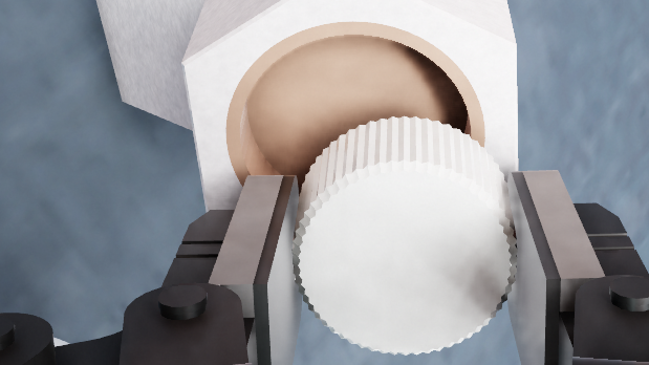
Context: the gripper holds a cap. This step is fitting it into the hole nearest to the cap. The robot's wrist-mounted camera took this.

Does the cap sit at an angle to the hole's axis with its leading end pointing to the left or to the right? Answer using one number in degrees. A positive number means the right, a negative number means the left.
+1
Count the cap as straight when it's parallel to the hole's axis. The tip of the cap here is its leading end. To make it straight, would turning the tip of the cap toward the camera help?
Yes
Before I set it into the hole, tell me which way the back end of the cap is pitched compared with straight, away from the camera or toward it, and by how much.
Toward the camera by 5°
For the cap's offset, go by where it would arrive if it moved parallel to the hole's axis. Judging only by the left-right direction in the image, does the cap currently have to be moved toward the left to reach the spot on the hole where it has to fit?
Yes
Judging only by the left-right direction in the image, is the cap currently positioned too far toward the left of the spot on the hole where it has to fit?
No
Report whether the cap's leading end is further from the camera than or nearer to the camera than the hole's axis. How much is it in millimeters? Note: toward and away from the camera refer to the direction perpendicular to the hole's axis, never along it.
Further, 11 mm
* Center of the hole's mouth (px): (355, 139)
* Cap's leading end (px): (404, 212)
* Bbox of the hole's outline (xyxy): [240, 35, 470, 233]
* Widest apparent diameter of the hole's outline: 231 px
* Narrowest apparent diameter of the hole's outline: 198 px
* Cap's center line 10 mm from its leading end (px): (404, 249)
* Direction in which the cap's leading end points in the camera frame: [0.00, -0.38, 0.93]
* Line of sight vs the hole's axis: 31 degrees
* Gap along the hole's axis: 2 mm
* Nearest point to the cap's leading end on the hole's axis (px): (355, 147)
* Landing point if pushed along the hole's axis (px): (404, 204)
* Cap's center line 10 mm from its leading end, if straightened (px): (405, 254)
